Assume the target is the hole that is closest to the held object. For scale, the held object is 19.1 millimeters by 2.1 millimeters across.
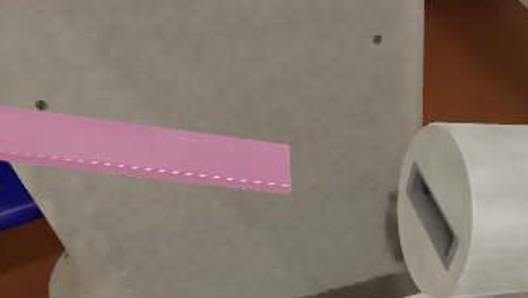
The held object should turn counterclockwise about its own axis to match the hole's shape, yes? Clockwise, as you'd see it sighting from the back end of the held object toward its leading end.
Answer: no
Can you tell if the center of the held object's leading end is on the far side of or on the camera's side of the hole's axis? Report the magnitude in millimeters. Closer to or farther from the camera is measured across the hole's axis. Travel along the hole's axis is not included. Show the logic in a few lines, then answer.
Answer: Leading end at (290, 168), hole at (430, 214)
Gap along the axis ≈ 31.7 mm
Pushed straight in, it lands at (422, 168)
Its miss has a component of 7.6 px away from the camera
Scale that way ≈ 1.82 px/mm
Offset = 7.6 / 1.82 = 4.2 mm
Final answer: 4.2 mm to the far side
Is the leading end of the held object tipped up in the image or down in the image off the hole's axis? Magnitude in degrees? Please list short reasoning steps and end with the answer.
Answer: Leading end at (290, 168)
50 mm back along its center line: (33, 136)
If it were straight, that would be at (23, 169)
The difference has a component of 37.2 px up in the image
At about 5.56 px/mm, that's 37.2 / 5.56 = 6.7 mm
Its back end leans asin(6.7 / 50) = 8° that way, so its leading end points down in the image
Final answer: 8° down
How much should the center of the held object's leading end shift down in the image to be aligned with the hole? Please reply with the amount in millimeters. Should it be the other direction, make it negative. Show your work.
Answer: Leading end at (290, 168), hole at (430, 214)
Gap along the axis ≈ 31.7 mm
Pushed straight in, it lands at (422, 168)
Its miss has a component of 46.2 px up in the image
Scale that way ≈ 4.34 px/mm
Offset = 46.2 / 4.34 = 10.6 mm
Final answer: 10.6
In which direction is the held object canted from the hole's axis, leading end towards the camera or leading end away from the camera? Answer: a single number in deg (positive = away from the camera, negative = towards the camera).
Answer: -11
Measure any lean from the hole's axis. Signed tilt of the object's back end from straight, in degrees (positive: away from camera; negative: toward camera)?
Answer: +11°
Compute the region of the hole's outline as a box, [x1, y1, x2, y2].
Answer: [408, 167, 454, 263]
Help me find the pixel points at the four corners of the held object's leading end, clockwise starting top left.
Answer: (291, 144), (291, 185), (290, 195), (290, 153)
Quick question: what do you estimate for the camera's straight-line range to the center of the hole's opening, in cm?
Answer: 14.4 cm
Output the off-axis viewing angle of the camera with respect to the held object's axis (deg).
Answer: 88
